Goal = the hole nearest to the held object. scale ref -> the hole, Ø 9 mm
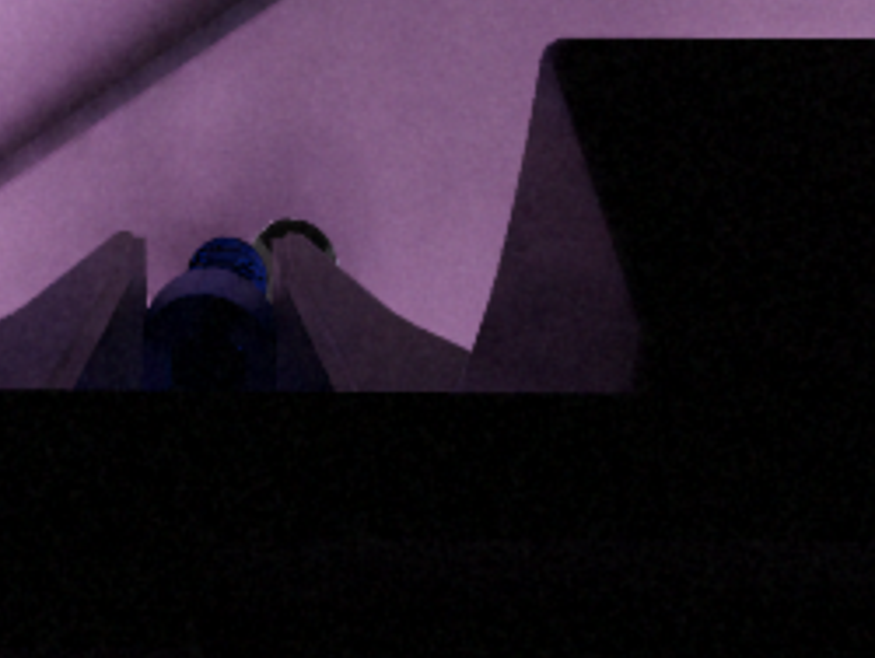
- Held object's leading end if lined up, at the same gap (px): [290, 293]
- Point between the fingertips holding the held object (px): [202, 275]
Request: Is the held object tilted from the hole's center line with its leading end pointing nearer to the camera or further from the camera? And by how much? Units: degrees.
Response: 5 deg further
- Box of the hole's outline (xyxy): [249, 220, 336, 312]
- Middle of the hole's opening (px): [292, 266]
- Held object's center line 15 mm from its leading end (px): [215, 328]
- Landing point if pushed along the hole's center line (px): [231, 253]
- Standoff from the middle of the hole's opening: 6.9 mm
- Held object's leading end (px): [227, 279]
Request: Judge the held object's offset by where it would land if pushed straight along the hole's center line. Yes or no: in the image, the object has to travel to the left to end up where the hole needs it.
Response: No
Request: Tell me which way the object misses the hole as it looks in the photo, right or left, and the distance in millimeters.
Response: Left, 6.4 millimeters
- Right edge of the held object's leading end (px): [268, 287]
